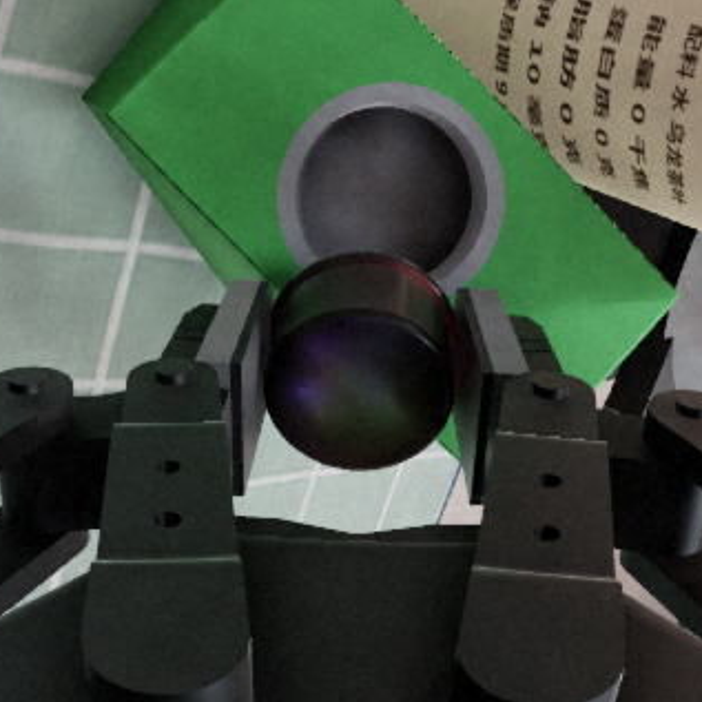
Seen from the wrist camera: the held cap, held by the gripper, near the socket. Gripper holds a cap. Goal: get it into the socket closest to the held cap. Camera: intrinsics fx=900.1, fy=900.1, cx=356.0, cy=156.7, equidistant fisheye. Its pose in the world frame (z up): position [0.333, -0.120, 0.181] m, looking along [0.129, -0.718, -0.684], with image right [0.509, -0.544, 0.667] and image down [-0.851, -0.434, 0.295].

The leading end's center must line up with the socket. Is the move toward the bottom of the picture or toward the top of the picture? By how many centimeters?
up, 2.44 cm
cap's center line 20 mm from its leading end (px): (358, 395)
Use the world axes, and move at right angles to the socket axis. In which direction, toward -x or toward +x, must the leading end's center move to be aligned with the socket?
+x
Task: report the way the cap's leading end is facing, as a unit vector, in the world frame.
[0.39, -0.58, -0.71]
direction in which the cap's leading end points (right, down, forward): [0.04, -0.29, 0.96]
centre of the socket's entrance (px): (392, 198)
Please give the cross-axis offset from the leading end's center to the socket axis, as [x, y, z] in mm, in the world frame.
[24.1, 6.4, -3.8]
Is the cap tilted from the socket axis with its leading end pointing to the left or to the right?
right
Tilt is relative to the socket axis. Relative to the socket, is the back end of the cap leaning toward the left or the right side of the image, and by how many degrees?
Toward the left side, 8 degrees
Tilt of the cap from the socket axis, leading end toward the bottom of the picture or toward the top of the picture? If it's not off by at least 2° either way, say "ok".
up
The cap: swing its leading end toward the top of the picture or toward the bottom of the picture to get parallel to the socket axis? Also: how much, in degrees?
down, 18°
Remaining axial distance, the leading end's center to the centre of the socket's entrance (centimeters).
Hard to tell when looking along the axis: roughly 0.30 to 2.00 cm. A side view would settle it.
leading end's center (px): (362, 336)
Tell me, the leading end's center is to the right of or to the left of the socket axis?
left
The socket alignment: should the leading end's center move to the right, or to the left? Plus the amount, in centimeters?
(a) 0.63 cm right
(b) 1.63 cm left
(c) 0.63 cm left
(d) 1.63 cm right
a
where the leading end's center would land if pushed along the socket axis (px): (358, 330)
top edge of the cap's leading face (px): (361, 249)
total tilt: 20°
